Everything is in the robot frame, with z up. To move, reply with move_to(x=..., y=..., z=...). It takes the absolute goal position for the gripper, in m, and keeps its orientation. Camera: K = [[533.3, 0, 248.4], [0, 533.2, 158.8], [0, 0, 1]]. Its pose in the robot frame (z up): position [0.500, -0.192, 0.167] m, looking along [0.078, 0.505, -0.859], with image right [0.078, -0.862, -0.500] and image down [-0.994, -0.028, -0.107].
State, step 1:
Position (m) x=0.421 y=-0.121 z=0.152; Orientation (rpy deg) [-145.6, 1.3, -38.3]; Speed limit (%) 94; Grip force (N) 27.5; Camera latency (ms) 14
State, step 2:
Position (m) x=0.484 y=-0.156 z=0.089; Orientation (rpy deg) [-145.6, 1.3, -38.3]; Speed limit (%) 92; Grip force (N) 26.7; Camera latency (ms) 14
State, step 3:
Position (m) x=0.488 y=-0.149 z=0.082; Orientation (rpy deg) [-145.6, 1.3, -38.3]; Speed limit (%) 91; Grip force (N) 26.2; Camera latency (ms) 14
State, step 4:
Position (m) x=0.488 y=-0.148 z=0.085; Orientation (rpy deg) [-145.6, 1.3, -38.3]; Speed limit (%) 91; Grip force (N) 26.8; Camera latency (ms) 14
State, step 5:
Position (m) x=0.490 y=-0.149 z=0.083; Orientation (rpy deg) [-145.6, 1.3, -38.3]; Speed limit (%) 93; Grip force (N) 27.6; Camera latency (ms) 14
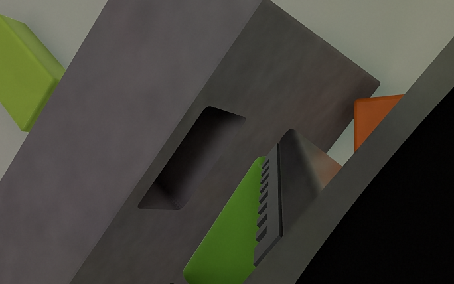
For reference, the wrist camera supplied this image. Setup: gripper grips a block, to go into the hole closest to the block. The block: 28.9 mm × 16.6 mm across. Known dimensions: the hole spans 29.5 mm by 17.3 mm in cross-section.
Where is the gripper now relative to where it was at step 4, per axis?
x=0.002 y=-0.001 z=-0.002
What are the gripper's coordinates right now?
x=0.490 y=-0.149 z=0.083
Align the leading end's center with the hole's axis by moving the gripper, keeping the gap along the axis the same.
move_to(x=0.485, y=-0.145, z=0.067)
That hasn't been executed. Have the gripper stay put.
move_to(x=0.490, y=-0.149, z=0.083)
